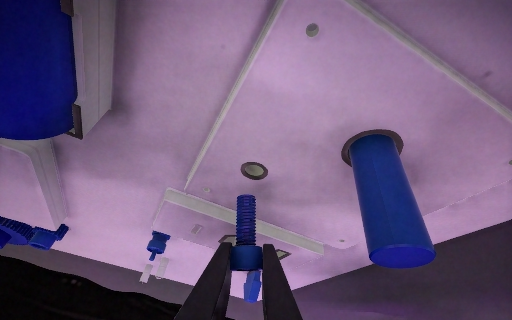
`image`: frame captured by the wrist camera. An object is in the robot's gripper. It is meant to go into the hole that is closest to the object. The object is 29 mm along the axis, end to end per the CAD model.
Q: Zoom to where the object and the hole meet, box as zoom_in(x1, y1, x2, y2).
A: zoom_in(130, 160, 270, 300)
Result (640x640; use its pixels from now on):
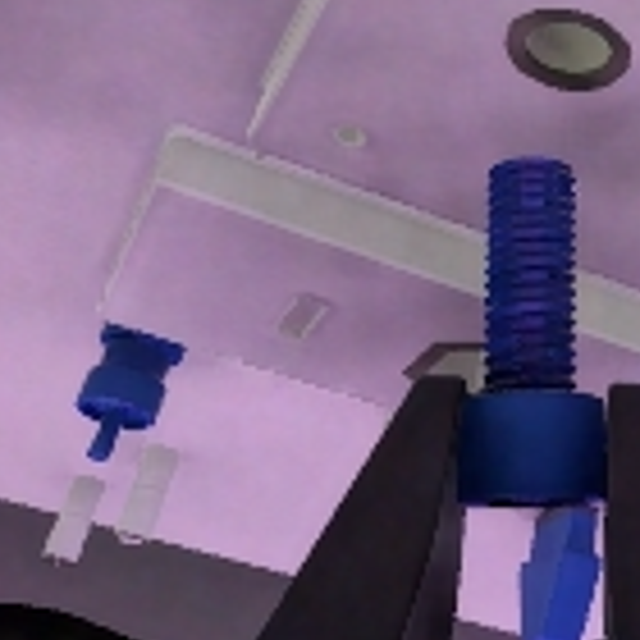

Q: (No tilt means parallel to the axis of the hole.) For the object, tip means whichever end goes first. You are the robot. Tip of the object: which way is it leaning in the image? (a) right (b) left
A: b

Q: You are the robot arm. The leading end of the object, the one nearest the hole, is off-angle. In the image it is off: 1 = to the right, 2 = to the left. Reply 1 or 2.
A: 2

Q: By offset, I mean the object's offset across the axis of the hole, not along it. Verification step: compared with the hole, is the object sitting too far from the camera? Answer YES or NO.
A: YES

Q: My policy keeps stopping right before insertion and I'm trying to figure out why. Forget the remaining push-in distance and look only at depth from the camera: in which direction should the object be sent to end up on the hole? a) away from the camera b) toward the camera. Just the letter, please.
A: b

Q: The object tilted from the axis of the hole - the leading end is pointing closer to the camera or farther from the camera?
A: closer
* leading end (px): [531, 171]
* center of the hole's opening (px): [567, 51]
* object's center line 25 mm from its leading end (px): [535, 458]
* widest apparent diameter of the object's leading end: 88 px
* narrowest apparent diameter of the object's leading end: 28 px
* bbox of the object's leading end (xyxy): [488, 157, 575, 185]
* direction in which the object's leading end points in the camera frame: [-0.03, -0.89, 0.46]
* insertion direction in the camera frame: [0.12, -0.74, 0.67]
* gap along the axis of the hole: 13 mm
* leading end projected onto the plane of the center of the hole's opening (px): [550, 64]
